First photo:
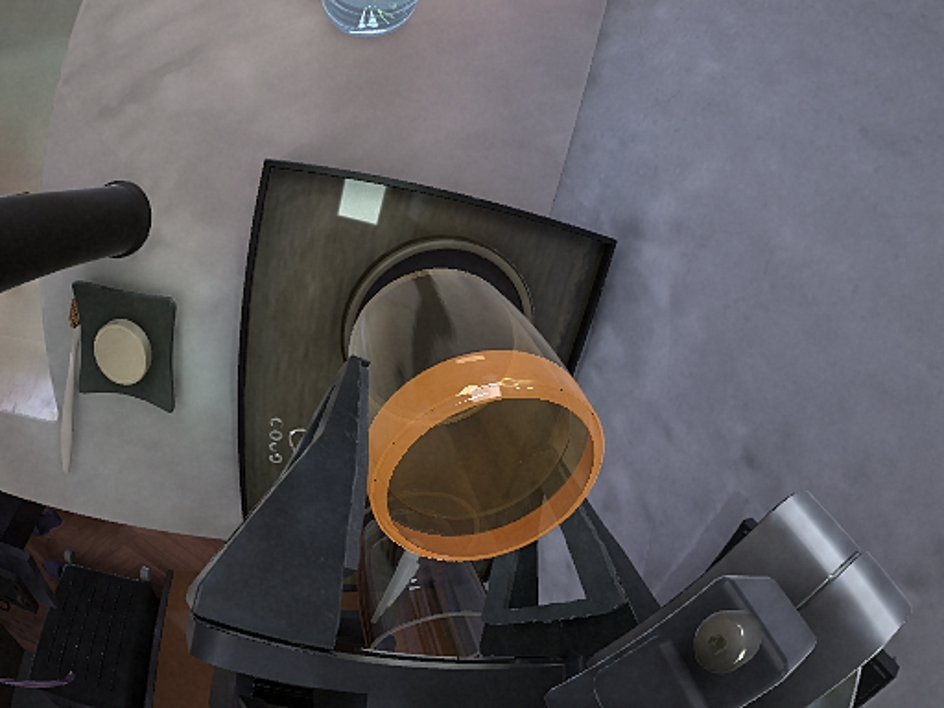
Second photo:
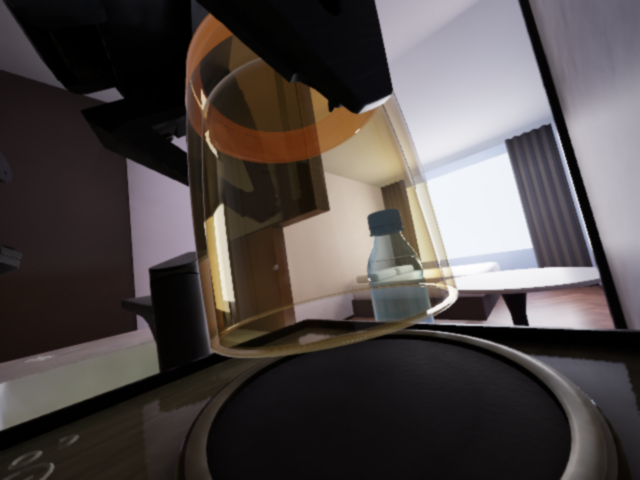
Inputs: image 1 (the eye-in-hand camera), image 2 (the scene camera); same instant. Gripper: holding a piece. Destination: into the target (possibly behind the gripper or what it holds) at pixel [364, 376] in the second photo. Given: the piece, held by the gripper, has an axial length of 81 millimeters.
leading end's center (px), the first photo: (436, 353)
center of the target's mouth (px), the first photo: (443, 338)
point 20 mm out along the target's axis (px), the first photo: (455, 356)
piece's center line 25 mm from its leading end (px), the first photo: (449, 382)
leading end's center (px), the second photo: (332, 310)
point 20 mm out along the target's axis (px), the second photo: (352, 306)
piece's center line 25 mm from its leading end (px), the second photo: (316, 234)
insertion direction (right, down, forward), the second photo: [0.16, 0.98, -0.12]
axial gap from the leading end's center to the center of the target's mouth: 19 mm
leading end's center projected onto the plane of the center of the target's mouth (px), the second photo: (342, 372)
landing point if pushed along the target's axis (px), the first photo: (426, 336)
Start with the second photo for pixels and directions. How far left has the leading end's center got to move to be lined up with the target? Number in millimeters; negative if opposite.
-6
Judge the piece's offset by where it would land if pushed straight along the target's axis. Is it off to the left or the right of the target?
left
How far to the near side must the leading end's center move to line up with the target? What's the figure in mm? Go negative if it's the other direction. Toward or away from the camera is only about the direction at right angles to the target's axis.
5
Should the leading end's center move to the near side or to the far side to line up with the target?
near side
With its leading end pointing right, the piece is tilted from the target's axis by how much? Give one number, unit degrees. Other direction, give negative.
3
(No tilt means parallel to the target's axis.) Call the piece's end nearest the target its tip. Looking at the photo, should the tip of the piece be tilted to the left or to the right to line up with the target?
To the left.
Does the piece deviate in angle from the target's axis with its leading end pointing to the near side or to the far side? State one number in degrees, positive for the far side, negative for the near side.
0
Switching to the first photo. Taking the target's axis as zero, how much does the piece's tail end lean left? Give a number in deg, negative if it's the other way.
3
